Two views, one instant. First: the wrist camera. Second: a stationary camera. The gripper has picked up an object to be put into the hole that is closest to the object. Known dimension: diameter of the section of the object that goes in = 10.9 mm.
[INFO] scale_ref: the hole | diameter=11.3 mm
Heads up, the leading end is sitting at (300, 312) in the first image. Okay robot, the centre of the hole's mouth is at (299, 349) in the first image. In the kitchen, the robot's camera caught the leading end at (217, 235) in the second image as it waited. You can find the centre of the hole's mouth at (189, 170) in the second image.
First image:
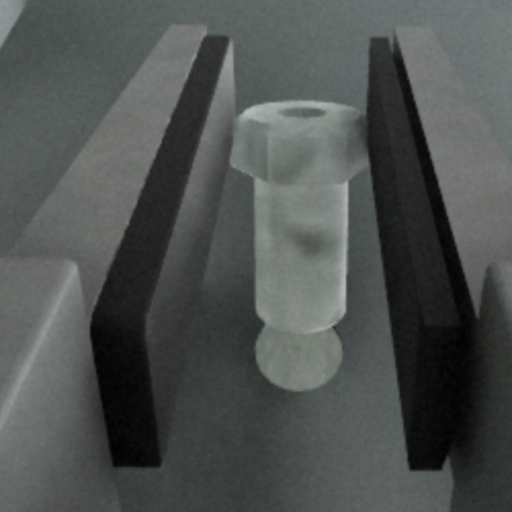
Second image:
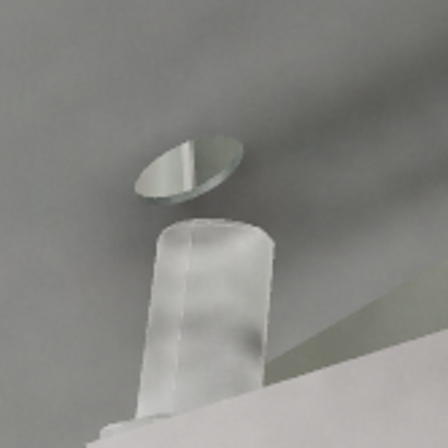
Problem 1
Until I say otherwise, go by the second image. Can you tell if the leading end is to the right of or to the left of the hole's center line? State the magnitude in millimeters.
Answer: left, 0.3 mm
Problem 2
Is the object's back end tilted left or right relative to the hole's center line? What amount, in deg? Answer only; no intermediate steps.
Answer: left, 29°
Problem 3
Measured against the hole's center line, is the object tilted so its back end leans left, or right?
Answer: left
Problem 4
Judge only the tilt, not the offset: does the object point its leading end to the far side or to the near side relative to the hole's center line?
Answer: near side
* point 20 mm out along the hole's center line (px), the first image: (296, 253)
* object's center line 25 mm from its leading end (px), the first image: (302, 112)
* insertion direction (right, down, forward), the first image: [0.01, 0.76, 0.65]
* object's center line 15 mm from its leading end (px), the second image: (201, 390)
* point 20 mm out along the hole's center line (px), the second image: (272, 339)
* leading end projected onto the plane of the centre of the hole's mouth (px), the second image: (186, 170)
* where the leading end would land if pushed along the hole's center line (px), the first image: (301, 347)
